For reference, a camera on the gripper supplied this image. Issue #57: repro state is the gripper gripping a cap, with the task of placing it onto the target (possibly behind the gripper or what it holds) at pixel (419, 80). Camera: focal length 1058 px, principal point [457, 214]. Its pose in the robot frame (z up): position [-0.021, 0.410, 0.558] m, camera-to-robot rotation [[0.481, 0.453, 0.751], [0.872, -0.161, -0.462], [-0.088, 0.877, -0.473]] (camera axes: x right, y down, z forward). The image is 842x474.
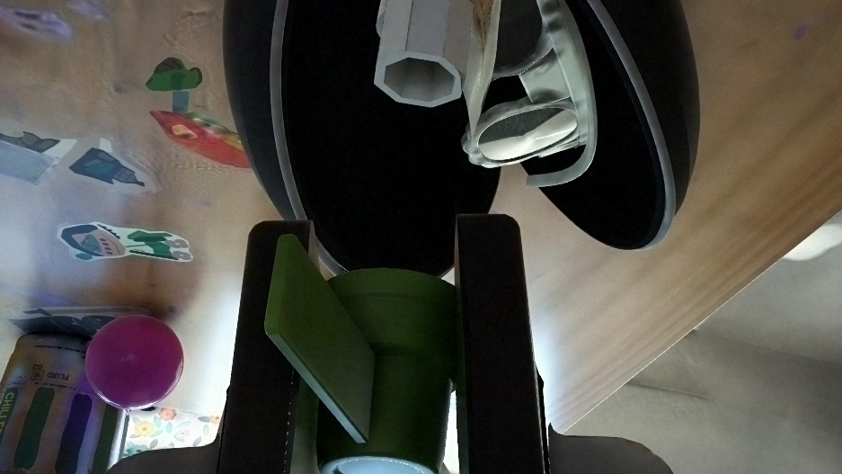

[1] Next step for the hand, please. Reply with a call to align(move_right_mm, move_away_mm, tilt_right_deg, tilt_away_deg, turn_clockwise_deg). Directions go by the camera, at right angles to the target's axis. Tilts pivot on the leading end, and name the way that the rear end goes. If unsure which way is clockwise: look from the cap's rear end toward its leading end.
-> align(-0.3, 3.5, -2, 4, 0)
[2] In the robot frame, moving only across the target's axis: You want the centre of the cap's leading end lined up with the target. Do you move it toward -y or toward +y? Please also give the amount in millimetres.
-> 2 mm -y
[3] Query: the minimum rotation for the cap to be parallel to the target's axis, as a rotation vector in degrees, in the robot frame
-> [4, 2, 0]
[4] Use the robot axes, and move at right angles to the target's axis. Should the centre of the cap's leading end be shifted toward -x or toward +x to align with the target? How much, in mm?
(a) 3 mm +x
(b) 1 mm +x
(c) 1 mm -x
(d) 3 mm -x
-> a
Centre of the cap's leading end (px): [393, 303]
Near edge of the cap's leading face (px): [398, 264]
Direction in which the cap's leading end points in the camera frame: [0.05, -0.85, 0.53]
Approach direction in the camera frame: [0.09, -0.88, 0.47]
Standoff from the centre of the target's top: 33 mm
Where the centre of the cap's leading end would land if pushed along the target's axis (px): [423, 65]
